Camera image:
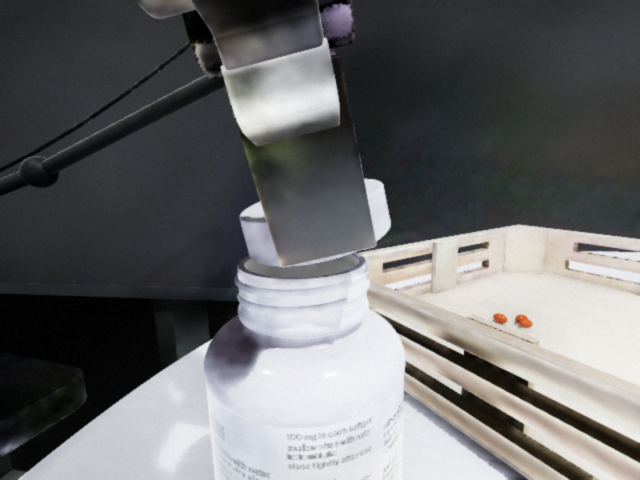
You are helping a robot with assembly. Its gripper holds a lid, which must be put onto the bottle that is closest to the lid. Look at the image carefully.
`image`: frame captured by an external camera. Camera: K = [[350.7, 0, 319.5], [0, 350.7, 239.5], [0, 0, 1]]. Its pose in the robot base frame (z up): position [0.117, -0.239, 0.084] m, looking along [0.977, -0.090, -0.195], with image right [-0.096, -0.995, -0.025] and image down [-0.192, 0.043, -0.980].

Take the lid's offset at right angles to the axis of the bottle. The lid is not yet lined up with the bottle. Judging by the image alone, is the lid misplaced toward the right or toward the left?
Toward the right
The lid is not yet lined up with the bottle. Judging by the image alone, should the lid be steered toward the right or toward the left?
Toward the left
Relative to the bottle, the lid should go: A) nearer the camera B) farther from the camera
A
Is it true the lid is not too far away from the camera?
No
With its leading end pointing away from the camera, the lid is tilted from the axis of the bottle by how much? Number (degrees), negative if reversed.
7
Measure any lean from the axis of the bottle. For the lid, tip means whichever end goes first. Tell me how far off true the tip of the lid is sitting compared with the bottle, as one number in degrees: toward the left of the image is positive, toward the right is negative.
-11°
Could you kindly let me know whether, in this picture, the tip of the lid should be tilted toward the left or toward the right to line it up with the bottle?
The tip should be tilted toward the left.
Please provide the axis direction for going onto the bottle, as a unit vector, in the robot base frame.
[0.00, 0.00, -1.00]
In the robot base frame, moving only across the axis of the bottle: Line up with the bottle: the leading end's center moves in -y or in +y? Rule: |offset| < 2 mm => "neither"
+y
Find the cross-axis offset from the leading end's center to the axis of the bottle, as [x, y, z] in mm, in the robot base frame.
[-2.6, 5.1, 0.0]
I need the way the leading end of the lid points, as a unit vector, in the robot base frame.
[0.10, -0.20, -0.97]
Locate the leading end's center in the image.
(319, 235)
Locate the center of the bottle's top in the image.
(302, 260)
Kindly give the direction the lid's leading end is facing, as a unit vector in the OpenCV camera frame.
[0.22, 0.93, 0.31]
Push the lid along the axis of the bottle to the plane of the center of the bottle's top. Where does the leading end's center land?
(319, 257)
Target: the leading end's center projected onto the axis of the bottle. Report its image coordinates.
(301, 238)
